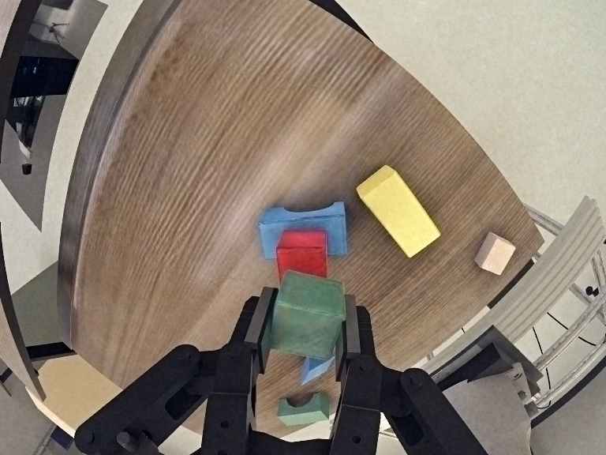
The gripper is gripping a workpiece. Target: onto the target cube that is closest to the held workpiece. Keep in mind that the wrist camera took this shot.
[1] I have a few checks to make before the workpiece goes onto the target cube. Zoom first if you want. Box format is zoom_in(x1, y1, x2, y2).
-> zoom_in(230, 230, 380, 380)
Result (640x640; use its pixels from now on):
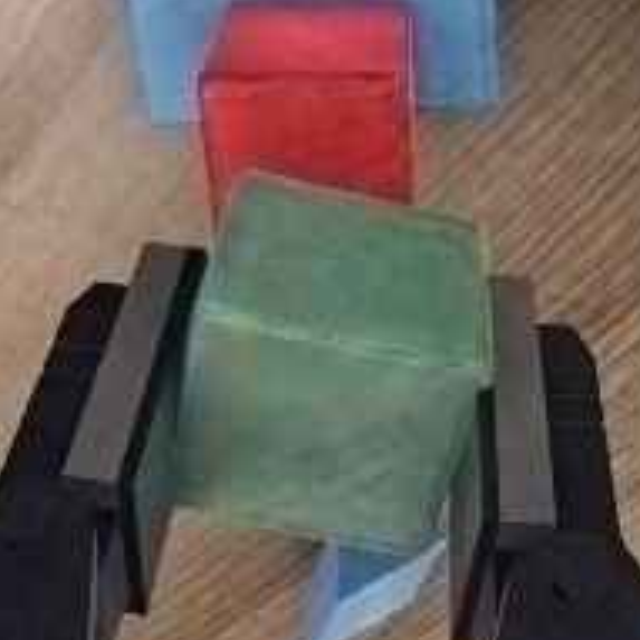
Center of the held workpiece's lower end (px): (337, 290)
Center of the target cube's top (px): (306, 173)
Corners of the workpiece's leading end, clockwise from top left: (238, 161), (491, 220), (425, 401), (197, 350)
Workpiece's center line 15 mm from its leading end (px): (328, 366)
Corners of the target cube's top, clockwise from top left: (193, 82), (411, 82), (412, 256), (211, 254)
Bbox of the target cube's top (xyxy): [193, 82, 412, 256]
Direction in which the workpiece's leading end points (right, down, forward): [0.09, -0.35, 0.93]
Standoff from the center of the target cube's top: 2.32 cm
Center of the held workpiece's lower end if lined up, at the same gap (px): (291, 271)
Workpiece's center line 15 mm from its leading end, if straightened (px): (329, 369)
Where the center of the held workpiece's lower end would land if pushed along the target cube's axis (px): (347, 190)
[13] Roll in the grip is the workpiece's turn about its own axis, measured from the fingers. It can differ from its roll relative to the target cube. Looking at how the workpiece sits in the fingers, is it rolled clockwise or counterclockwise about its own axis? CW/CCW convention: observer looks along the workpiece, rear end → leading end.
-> Clockwise
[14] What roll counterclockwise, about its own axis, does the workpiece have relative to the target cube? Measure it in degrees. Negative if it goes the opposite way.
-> -15
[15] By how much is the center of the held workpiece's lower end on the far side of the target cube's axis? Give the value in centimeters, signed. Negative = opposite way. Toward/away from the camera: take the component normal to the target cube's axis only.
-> 0.20
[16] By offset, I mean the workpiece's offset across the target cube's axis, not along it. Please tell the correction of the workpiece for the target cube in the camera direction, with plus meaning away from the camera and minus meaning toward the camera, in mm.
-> -2.0 mm
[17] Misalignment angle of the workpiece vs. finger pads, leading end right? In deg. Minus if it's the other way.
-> 0
